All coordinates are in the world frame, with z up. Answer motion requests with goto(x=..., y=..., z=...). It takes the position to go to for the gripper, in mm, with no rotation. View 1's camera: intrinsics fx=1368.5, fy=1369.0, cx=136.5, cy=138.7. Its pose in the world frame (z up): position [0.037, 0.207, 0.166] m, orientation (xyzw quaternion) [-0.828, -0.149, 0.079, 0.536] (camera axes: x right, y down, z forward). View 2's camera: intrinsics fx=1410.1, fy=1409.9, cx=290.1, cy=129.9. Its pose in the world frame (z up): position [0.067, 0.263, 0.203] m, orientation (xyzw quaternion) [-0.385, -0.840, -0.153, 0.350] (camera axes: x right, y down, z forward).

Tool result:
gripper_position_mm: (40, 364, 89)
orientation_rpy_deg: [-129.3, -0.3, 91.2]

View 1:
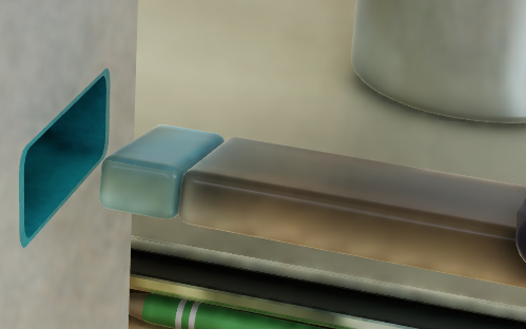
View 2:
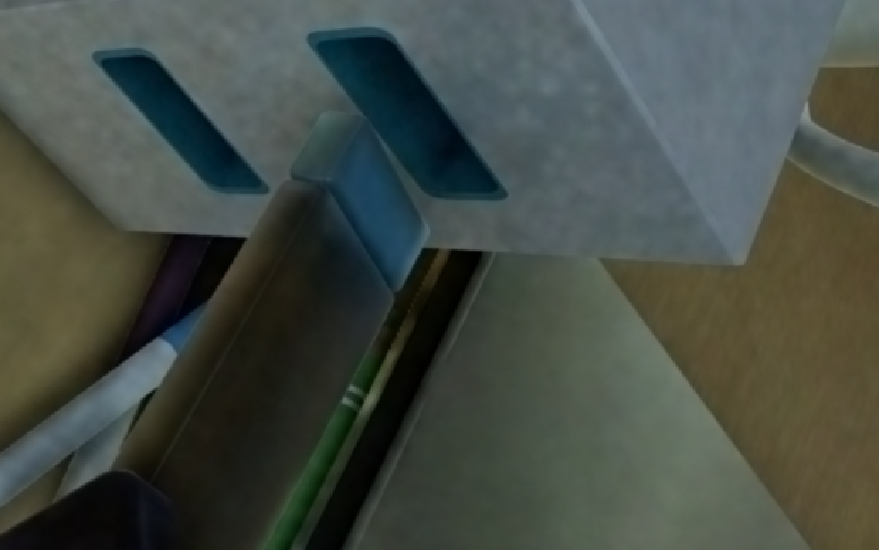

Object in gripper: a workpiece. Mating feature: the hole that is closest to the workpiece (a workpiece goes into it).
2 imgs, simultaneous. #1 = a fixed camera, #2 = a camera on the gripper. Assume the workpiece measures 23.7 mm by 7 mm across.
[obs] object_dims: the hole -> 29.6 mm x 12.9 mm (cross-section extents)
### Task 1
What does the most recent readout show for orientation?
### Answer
[-129.3, -0.3, 91.2]
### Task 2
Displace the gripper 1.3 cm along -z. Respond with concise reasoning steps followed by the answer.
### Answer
Now at (40, 364, 89)
Move by (0, 0, -13)
x: 40 + 0 = 40
y: 364 + 0 = 364
z: 89 - 13 = 76
=> goto(x=40, y=364, z=76)
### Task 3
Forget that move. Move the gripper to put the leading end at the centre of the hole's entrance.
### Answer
goto(x=31, y=364, z=89)
